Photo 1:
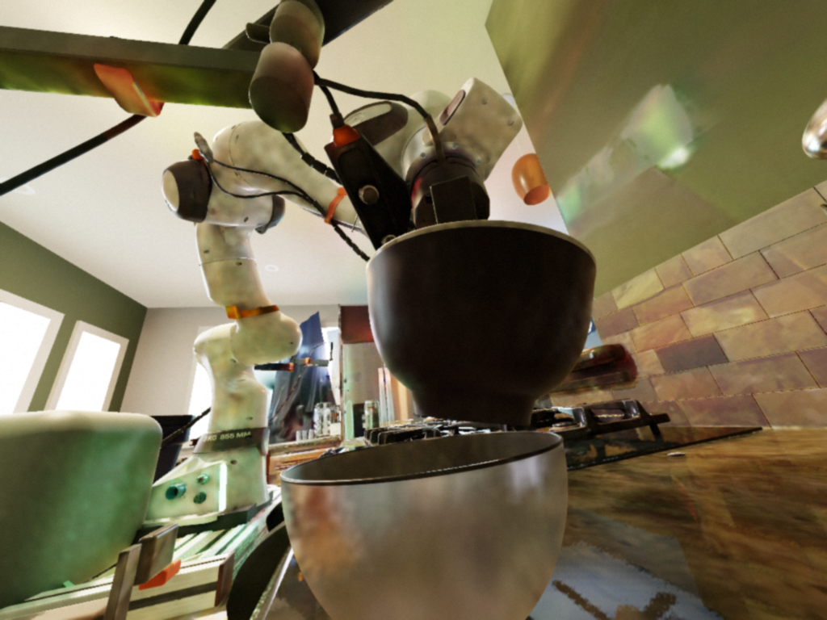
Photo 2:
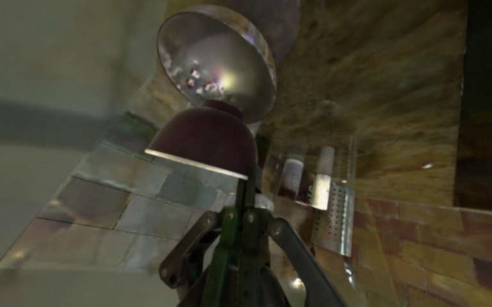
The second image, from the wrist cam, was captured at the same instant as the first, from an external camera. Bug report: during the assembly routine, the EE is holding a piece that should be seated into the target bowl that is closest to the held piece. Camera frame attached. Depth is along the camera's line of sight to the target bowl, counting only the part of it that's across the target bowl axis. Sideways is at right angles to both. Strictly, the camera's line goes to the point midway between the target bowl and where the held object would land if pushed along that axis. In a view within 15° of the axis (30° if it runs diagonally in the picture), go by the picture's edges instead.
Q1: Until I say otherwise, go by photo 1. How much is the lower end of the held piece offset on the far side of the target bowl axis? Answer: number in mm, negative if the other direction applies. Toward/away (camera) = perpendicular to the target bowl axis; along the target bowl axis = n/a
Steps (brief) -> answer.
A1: Photo 1: leading end at (470, 418), target bowl at (422, 449)
Photo 2: leading end at (223, 112), target bowl at (217, 87)
Let g be the gap along the axis, d the offset away from photo 1's camera, and s the offset to the right in photo 1
s ≈ 24.4 mm
In photo 1 it looks 10.0 mm out along the axis: 1.0 g + 0.1 d - 0.01 s = 10.0
In photo 2 it looks 19.2 mm out along the axis: 0.79 g - 0.54 d + 0.3 s = 19.2
Solving: g = 10.9 mm, d = -6.1 mm
So: -6.1
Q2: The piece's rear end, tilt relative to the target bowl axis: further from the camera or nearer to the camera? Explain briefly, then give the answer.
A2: Leading end at (470, 418)
50 mm back along its center line: (471, 315)
If it were straight, that would be at (451, 317)
The difference has a component of 1.4 px nearer to the camera
At about 0.65 px/mm, that's 1.4 / 0.65 = 2.2 mm
Its rear end leans asin(2.2 / 50) = 3° that way, so its leading end points further from the camera
So: Nearer
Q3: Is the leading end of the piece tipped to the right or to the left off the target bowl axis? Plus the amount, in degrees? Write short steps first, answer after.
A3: Leading end at (470, 418)
50 mm back along its center line: (471, 315)
If it were straight, that would be at (451, 317)
The difference has a component of 19.0 px to the right
At about 1.91 px/mm, that's 19.0 / 1.91 = 9.9 mm
Its rear end leans asin(9.9 / 50) = 11° that way, so its leading end points to the left
So: 11 degrees left
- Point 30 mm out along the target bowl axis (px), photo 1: (414, 384)
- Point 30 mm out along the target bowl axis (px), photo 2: (205, 110)
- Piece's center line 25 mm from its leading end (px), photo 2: (216, 132)
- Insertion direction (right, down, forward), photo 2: [0.32, -0.88, 0.35]
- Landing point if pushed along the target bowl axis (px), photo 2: (226, 105)
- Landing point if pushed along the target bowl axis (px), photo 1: (474, 444)
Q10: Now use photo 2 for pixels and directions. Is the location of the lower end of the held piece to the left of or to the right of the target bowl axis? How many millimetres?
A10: 17.2 mm right
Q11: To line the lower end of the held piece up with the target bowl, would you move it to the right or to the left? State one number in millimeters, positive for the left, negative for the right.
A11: +17.2
